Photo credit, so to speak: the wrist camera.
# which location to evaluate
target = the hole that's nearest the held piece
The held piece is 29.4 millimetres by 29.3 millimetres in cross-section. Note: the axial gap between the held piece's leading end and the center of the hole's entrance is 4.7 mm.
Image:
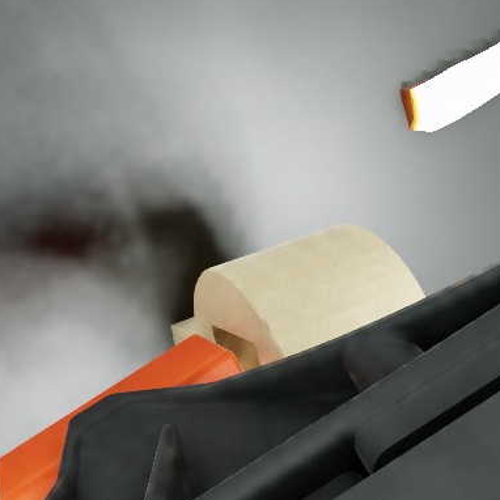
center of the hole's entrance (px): (245, 383)
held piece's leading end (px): (238, 385)
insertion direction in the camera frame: [0.85, -0.32, 0.41]
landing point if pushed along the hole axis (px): (254, 378)

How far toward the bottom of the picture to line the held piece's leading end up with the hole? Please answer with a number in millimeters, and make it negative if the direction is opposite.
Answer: 0.2

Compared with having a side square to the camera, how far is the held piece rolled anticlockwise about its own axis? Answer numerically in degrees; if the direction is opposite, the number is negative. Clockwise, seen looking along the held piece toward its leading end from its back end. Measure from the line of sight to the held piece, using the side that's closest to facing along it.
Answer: -22.6

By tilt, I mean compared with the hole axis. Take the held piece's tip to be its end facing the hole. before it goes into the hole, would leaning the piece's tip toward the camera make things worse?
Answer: yes

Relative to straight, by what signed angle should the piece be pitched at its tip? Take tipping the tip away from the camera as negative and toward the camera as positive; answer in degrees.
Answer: -6.5°

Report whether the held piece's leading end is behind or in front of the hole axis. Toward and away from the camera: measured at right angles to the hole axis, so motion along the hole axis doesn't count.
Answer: in front

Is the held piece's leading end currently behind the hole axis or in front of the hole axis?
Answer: in front

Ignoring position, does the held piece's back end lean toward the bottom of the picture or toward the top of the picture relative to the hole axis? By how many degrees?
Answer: down, 11.0°

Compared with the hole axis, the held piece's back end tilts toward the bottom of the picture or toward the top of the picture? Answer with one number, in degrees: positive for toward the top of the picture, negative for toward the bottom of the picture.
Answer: -11.0

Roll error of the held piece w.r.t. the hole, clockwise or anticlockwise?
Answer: anticlockwise
